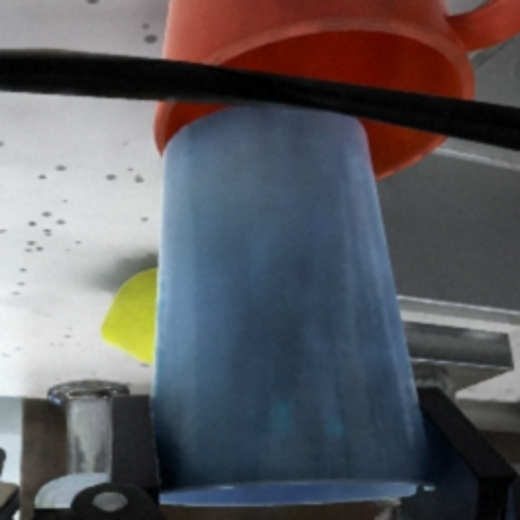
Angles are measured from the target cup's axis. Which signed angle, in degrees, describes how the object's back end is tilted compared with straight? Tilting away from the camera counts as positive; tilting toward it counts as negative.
+5.1°
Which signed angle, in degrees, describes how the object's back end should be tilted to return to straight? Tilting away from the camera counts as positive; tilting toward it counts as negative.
-5.1°
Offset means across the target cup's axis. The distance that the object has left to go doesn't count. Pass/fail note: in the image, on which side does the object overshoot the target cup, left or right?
Left
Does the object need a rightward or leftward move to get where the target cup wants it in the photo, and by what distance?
Rightward, 9 mm
